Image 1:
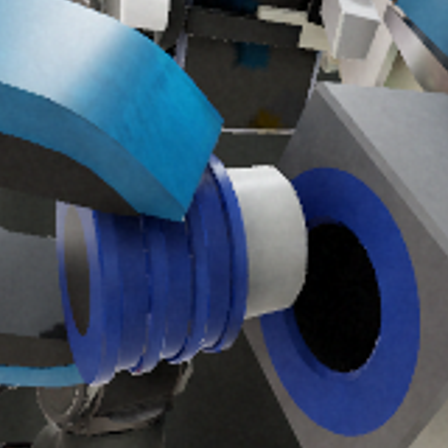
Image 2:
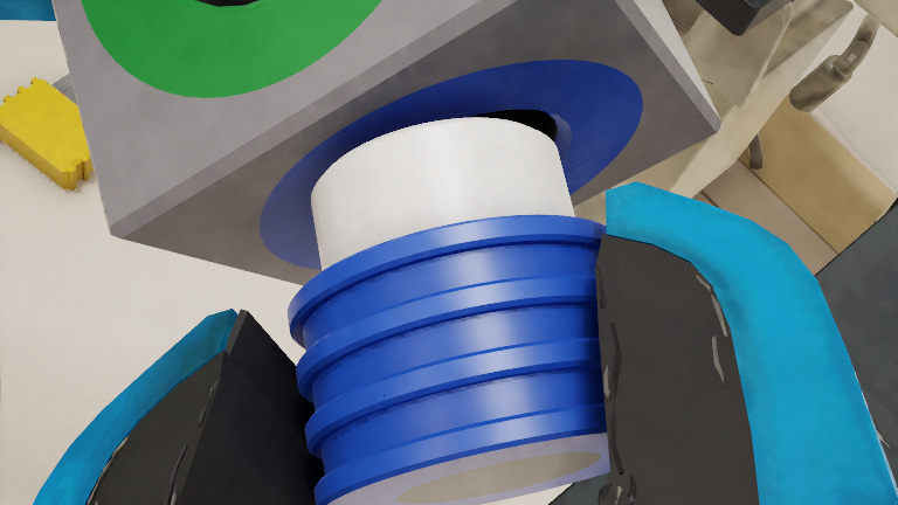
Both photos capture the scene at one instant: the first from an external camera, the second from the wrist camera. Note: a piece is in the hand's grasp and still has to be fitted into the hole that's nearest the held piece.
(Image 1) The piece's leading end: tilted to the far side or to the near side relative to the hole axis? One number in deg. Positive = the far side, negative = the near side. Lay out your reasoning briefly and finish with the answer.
Leading end at [275, 236]
30 mm back along its center line: [130, 260]
If it were straight, that would be at [136, 254]
The difference has a component of 8.8 px to the far side
At about 2.14 px/mm, that's 8.8 / 2.14 = 4.1 mm
Its back end leans asin(4.1 / 30) = 8° that way, so its leading end points to the near side
=> -8
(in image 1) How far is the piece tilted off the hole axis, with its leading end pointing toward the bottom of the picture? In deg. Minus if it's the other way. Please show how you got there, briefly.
Leading end at [275, 236]
30 mm back along its center line: [130, 260]
If it were straight, that would be at [136, 254]
The difference has a component of 4.0 px toward the bottom of the picture
At about 5.26 px/mm, that's 4.0 / 5.26 = 0.8 mm
Its back end leans asin(0.8 / 30) = 2° that way, so its leading end points toward the top of the picture
=> -2
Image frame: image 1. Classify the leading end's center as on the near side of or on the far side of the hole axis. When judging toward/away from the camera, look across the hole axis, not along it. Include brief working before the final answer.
Image 1: leading end at [275, 236], hole at [326, 298]
Image 2: leading end at [434, 176], hole at [454, 179]
Let g be the gap along the axis, d the offset away from image 1's camera, and s the offset downward in image 1
s ≈ -15.4 mm
In image 1 it looks 8.6 mm out along the axis: 0.81 g + 0.59 d + 0.04 s = 8.6
In image 2 it looks -2.3 mm across the axis (right is positive): -0.95 d - 0.31 s = -2.3
Solving: g = 6.0 mm, d = 7.4 mm
=> far side
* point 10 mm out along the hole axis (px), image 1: [287, 307]
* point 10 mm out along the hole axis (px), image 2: [478, 239]
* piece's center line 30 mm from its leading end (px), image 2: [482, 403]
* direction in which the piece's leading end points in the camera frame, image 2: [-0.20, -0.92, 0.35]
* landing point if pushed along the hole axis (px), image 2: [419, 137]
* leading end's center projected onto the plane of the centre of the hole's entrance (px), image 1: [297, 233]
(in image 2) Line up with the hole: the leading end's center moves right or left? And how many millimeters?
right, 2.5 mm
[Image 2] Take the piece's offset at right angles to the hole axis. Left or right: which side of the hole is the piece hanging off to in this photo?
left
